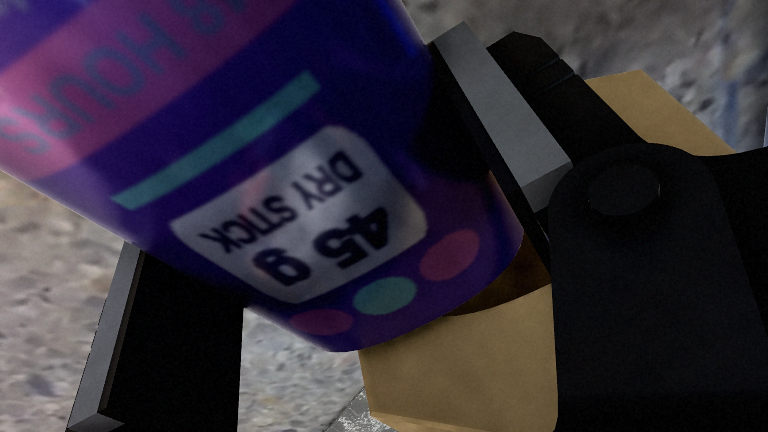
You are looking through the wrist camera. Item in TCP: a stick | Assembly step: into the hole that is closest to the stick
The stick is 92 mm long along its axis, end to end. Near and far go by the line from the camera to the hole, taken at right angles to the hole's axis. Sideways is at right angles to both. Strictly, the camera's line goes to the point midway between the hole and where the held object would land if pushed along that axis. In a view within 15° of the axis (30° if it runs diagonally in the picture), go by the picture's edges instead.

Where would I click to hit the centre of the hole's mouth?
(514, 228)
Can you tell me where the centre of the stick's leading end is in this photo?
(403, 268)
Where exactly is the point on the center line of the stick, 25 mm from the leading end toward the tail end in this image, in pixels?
(339, 206)
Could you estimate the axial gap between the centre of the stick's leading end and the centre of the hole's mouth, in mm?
3.6
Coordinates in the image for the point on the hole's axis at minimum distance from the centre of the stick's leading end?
(508, 219)
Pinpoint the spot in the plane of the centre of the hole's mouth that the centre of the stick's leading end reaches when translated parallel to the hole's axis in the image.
(410, 276)
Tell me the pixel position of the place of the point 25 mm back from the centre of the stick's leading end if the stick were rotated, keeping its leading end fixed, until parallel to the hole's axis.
(338, 201)
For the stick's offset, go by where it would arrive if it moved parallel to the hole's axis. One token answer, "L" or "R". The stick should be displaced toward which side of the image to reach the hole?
R
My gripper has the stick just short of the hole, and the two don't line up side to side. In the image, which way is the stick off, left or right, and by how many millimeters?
Left, 23.1 mm
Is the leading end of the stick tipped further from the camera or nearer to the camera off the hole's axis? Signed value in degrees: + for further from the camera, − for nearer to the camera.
3.1
